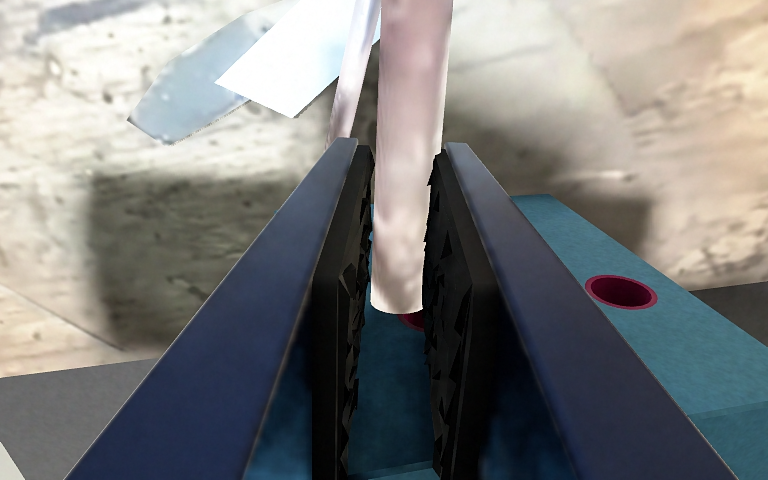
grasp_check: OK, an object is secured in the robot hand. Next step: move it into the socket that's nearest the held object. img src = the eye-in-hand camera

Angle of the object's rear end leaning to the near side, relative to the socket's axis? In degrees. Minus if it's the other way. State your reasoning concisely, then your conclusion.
Leading end at [399, 301]
30 mm back along its center line: [409, 131]
If it were straight, that would be at [408, 134]
The difference has a component of 3.7 px to the far side
At about 1.66 px/mm, that's 3.7 / 1.66 = 2.2 mm
Its rear end leans asin(2.2 / 30) = 4° that way, so its leading end points to the near side
Answer: -4
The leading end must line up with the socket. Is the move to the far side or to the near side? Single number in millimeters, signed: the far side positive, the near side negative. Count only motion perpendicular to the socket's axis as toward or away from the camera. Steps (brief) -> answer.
Leading end at [399, 301], socket at [434, 312]
Gap along the axis ≈ 2.4 mm
Pushed straight in, it lands at [398, 312]
Its miss has a component of 2.8 px to the near side
Scale that way ≈ 3.1 px/mm
Offset = 2.8 / 3.1 = 0.9 mm
Answer: 0.9
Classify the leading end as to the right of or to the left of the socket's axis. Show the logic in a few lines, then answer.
Leading end at [399, 301], socket at [434, 312]
Gap along the axis ≈ 2.4 mm
Pushed straight in, it lands at [398, 312]
Its miss has a component of 35.5 px left
Scale that way ≈ 5.57 px/mm
Offset = 35.5 / 5.57 = 6.4 mm
Answer: Left
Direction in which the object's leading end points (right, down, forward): [-0.04, 0.93, 0.37]
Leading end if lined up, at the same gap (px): [435, 301]
